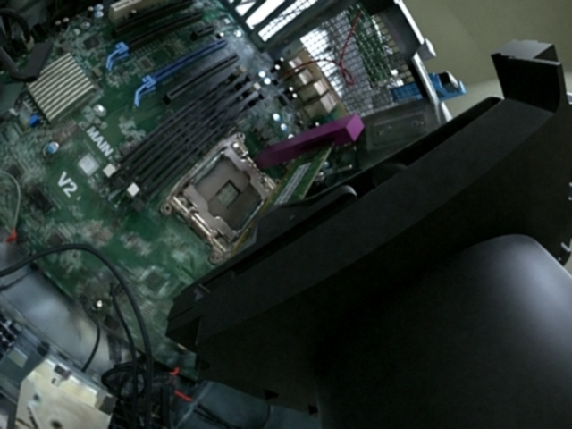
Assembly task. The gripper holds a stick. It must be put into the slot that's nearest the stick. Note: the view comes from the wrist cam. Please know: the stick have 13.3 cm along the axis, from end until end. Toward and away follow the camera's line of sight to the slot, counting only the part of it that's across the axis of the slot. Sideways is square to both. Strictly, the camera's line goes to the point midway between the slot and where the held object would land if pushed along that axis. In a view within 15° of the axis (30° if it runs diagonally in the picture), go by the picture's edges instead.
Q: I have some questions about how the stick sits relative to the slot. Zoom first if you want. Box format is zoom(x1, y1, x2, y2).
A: zoom(260, 110, 370, 220)
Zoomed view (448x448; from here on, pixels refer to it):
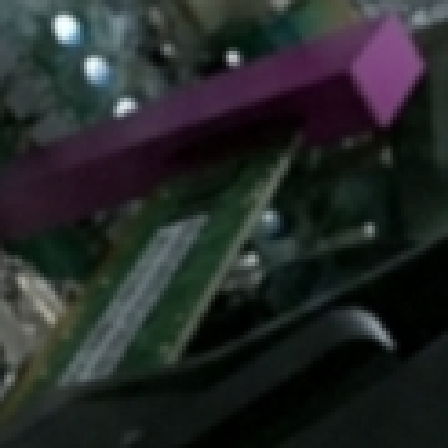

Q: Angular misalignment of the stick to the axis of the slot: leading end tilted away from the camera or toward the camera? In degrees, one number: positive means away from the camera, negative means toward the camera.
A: 6.0

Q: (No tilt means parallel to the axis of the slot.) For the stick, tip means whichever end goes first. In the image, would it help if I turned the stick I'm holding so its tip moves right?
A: Yes

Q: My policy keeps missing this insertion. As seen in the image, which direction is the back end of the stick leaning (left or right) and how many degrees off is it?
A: Right, 3.5 degrees

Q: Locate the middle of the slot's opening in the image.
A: x=231, y=141

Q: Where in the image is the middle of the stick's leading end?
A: x=226, y=162

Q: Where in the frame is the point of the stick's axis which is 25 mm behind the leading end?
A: x=168, y=251

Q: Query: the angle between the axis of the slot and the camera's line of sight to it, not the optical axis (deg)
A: 45.0°

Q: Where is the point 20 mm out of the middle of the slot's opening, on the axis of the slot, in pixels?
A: x=176, y=209

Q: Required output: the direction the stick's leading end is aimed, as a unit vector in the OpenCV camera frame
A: [0.43, -0.71, 0.56]

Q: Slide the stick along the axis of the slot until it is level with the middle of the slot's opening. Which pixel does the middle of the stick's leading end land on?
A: x=238, y=147

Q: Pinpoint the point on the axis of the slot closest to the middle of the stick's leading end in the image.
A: x=219, y=156
